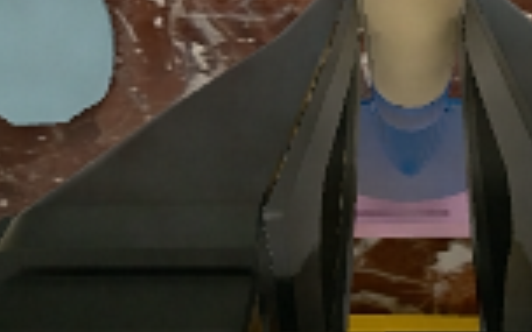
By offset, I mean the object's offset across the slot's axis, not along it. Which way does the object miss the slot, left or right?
right
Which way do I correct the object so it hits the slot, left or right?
left
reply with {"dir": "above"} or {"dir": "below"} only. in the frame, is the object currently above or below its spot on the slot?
{"dir": "below"}
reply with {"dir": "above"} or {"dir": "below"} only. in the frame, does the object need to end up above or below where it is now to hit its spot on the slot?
{"dir": "above"}
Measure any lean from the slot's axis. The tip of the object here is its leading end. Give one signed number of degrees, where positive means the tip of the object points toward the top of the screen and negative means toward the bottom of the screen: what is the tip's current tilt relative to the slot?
2
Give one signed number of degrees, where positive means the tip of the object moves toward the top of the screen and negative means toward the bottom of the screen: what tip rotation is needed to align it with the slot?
-2
